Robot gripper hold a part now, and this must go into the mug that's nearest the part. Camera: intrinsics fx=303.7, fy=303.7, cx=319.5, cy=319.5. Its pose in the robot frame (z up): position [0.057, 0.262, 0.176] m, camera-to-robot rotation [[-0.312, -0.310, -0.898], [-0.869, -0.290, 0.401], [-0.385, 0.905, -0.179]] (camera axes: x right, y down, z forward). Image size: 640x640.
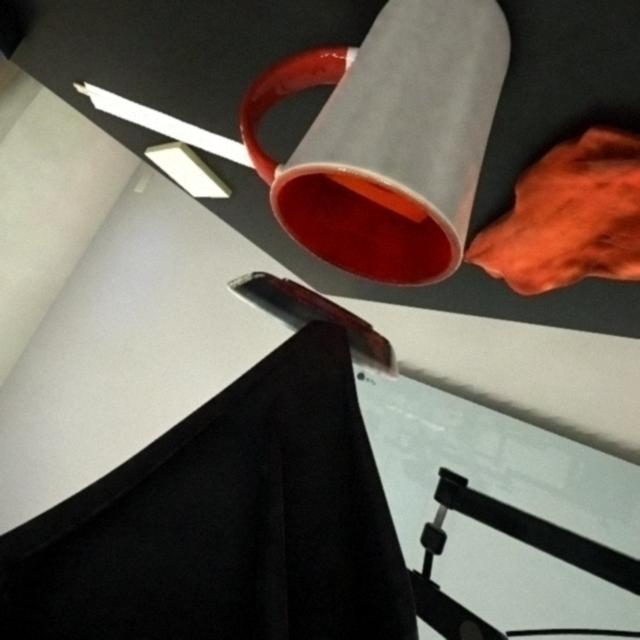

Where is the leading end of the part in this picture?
(328, 302)

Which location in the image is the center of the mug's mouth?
(358, 241)

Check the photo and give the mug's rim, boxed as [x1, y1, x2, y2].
[276, 175, 451, 284]

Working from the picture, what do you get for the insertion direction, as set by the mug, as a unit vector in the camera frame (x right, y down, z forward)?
[0.38, -0.91, 0.18]

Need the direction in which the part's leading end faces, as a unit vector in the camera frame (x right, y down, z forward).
[0.48, -0.87, -0.02]

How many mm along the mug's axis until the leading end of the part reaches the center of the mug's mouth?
31.6 mm

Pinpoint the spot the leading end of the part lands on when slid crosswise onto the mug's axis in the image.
(332, 301)

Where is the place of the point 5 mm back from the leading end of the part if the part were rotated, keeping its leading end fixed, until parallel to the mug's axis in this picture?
(324, 312)

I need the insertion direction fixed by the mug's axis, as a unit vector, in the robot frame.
[0.00, 0.00, -1.00]

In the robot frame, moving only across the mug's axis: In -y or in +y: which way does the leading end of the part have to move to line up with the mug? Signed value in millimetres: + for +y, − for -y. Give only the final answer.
-3.2

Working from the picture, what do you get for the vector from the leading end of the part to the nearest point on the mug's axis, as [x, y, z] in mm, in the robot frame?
[3.1, -3.2, 0.0]

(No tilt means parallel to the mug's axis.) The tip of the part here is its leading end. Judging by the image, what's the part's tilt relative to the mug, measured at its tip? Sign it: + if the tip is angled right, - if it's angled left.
6°

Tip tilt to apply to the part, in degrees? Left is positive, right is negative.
+6°

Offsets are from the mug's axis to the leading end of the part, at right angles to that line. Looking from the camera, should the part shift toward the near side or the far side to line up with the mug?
Near side

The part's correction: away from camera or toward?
Toward the camera.

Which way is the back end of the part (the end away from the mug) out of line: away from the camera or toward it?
Away from the camera

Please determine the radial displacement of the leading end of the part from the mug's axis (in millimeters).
4.4 mm
